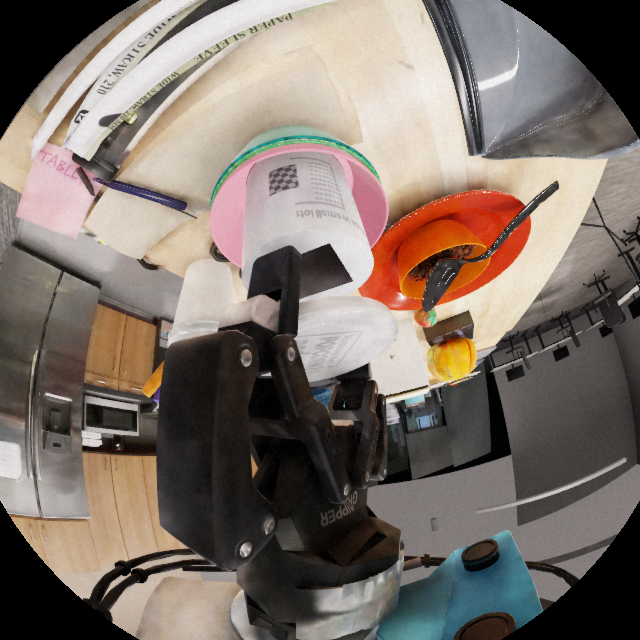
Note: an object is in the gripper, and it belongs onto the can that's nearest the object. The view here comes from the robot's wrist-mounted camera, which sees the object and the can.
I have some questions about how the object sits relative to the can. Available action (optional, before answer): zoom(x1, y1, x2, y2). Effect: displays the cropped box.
zoom(200, 180, 440, 420)
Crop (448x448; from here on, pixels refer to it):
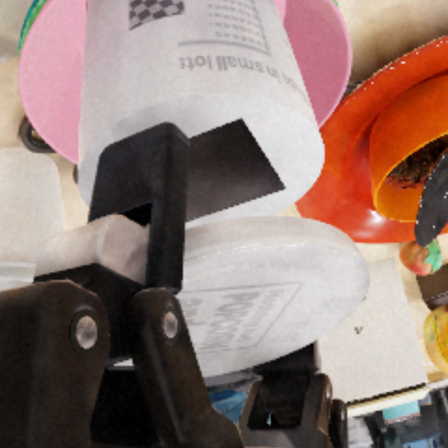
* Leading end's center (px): [221, 304]
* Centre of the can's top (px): [203, 181]
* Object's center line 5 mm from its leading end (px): [225, 321]
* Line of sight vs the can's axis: 56°
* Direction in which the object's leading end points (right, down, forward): [-0.22, -0.84, 0.50]
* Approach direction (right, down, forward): [-0.16, -0.90, 0.40]
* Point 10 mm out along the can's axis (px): [207, 209]
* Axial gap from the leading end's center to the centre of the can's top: 38.5 mm
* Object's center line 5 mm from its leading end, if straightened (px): [224, 322]
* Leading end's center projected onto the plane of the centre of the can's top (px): [201, 183]

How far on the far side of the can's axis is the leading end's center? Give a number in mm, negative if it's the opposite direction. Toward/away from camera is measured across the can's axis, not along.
1.2

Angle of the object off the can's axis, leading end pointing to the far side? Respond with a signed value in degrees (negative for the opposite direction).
6

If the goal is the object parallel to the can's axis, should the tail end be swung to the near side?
No
